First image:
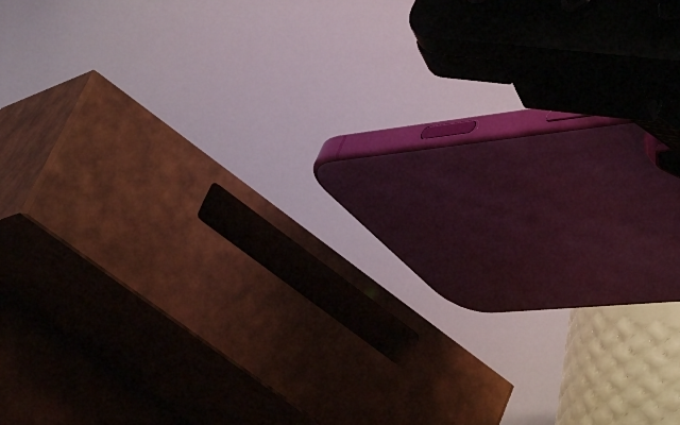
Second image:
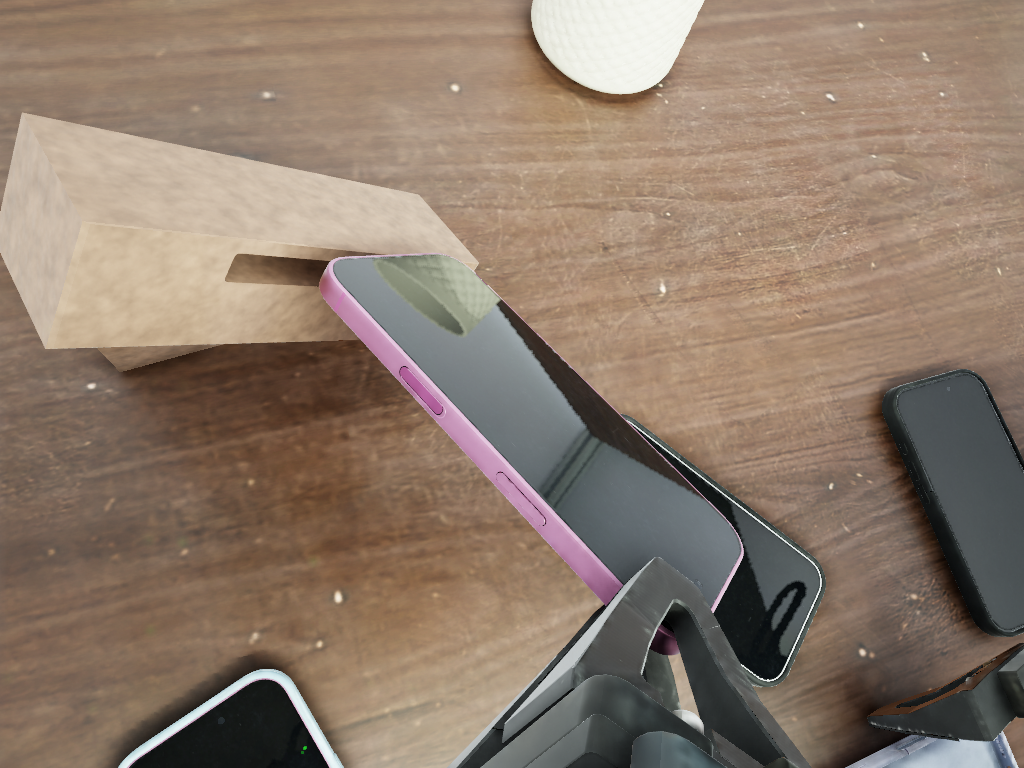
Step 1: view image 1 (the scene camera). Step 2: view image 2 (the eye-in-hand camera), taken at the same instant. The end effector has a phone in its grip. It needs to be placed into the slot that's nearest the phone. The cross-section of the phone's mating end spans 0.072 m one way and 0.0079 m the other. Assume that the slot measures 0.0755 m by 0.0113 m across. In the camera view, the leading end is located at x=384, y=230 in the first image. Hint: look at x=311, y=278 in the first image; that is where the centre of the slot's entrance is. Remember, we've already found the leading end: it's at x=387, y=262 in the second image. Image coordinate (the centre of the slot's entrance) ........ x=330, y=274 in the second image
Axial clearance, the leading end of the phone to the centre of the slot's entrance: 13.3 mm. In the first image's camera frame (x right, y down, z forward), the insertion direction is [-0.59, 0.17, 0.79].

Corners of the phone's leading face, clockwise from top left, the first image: x=320, y=154, x=454, y=278, x=444, y=303, x=309, y=179
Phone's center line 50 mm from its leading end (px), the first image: x=527, y=216
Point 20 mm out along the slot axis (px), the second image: x=359, y=312
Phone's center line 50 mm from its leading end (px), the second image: x=486, y=363
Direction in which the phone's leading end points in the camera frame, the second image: [-0.68, -0.69, 0.25]
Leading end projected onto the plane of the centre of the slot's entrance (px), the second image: x=367, y=237
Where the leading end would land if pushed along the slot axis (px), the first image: x=353, y=238
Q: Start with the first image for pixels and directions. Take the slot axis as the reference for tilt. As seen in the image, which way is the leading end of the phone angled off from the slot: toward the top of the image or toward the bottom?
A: top
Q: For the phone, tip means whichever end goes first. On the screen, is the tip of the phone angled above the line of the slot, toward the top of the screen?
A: Yes
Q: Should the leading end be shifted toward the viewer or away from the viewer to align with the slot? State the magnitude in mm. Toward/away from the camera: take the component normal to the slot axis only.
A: Toward, 16.9 mm
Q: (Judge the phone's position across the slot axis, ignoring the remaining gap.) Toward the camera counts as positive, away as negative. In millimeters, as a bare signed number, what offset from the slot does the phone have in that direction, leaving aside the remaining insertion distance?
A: -16.9
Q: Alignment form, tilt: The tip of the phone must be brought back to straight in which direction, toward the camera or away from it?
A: The tip must be brought back 6° away from the camera.
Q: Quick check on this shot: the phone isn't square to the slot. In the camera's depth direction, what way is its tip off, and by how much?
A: Toward the camera, 6°
